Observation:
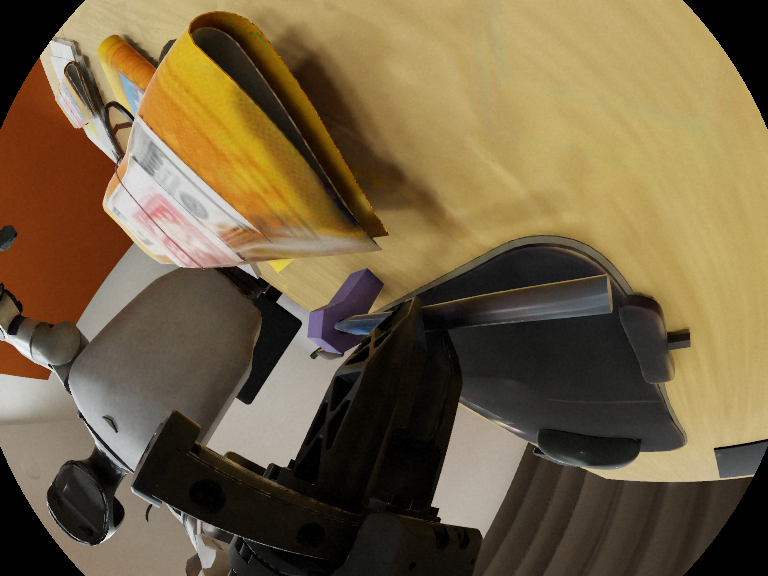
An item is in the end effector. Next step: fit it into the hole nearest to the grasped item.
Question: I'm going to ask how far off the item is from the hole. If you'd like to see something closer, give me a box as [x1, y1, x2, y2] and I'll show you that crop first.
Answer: [300, 270, 400, 370]
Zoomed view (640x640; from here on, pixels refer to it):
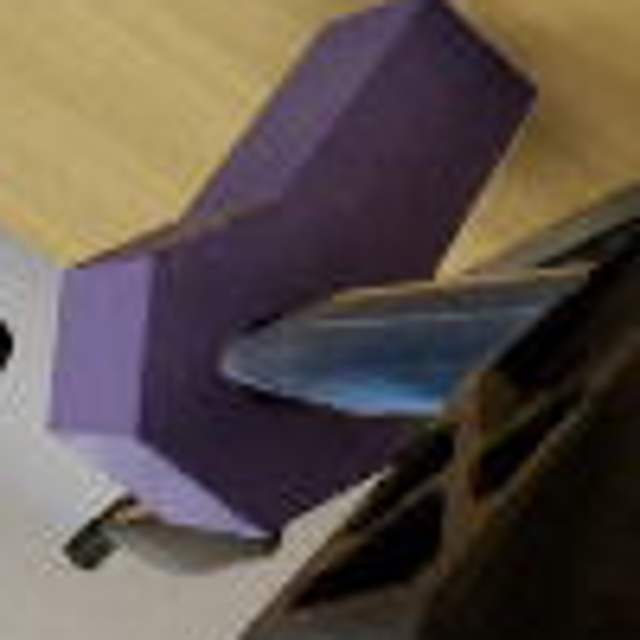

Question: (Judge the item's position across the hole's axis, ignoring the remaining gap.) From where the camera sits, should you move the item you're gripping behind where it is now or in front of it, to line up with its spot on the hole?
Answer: Behind

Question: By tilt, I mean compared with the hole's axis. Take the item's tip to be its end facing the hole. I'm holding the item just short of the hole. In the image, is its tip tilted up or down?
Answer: Down

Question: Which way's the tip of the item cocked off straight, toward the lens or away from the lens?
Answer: Toward

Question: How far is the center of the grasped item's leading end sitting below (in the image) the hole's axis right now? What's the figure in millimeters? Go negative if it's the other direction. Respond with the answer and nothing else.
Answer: -0.4
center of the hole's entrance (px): (280, 364)
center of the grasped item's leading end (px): (239, 360)
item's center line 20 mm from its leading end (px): (354, 349)
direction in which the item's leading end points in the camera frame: [-0.61, 0.16, 0.78]
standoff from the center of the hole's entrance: 1.6 mm
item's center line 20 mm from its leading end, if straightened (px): (347, 358)
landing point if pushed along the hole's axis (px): (232, 361)
